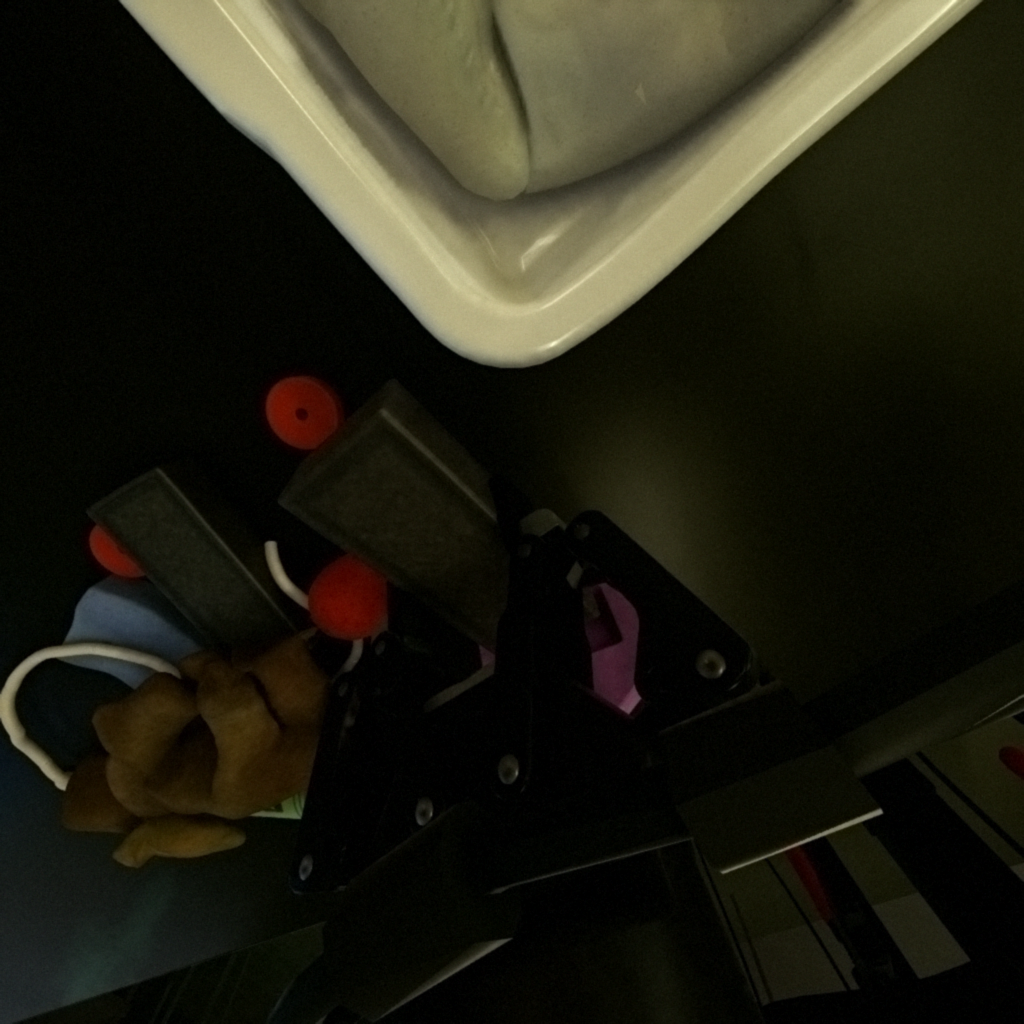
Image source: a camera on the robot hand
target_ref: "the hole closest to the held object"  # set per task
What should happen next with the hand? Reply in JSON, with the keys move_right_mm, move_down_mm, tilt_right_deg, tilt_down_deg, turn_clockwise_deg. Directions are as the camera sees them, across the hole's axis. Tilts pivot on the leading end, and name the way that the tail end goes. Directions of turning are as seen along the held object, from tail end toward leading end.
{"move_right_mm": 2.1, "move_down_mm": 2.2, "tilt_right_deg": 18, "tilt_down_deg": 10, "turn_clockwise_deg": 1}

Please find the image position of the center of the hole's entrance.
[560, 630]

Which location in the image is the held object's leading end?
[550, 619]

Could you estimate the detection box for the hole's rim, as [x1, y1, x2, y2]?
[504, 584, 624, 681]

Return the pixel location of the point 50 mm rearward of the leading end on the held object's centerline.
[482, 561]

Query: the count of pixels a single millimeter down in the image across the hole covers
2.0

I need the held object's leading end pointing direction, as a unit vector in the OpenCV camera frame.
[0.62, 0.61, 0.49]

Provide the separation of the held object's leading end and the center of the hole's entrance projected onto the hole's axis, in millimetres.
9.4 mm

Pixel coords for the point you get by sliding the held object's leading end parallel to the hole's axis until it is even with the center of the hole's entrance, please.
[555, 627]

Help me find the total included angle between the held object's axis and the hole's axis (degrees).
20.7°
